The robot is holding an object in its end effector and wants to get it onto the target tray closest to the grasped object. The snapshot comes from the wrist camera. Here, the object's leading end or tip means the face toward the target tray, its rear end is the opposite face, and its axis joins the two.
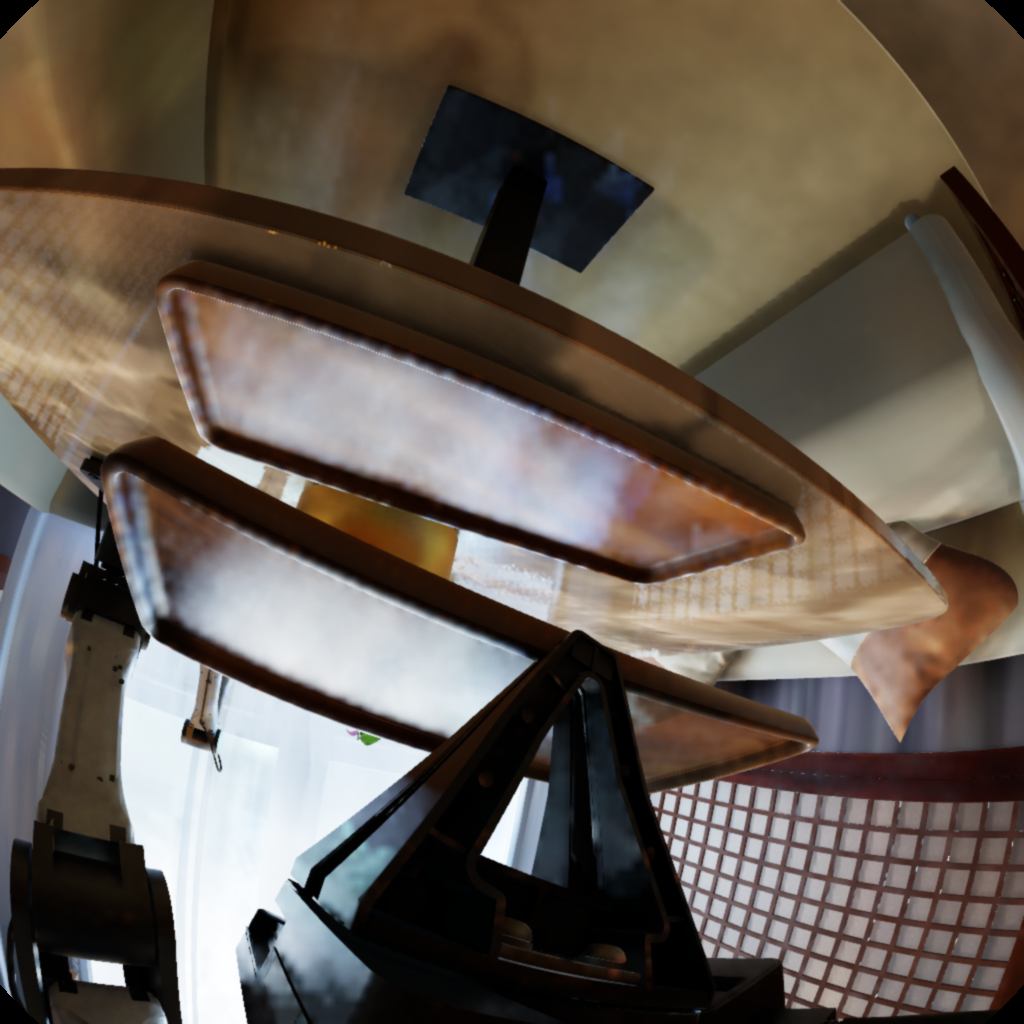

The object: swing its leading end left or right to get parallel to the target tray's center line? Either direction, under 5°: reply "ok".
ok

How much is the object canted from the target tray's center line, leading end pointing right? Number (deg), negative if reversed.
-1

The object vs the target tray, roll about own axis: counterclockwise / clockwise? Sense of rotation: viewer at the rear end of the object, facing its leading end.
clockwise

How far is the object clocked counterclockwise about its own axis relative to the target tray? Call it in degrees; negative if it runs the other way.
-4

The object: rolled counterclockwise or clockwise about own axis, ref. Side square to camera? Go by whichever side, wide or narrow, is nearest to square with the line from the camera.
clockwise

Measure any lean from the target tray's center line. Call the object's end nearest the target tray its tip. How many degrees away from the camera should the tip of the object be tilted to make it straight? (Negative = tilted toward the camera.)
-21°

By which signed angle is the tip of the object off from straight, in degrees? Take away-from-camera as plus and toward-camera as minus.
+21°

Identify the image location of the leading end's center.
(491, 693)

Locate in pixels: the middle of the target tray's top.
(488, 487)

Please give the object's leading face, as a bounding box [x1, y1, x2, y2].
[139, 418, 814, 774]

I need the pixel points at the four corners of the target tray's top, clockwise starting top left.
(145, 269), (817, 542), (644, 587), (201, 444)

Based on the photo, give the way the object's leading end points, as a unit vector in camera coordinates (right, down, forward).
[0.11, -0.72, 0.68]

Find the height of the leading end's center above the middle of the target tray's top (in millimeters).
73.9

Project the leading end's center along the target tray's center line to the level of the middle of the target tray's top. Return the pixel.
(527, 496)
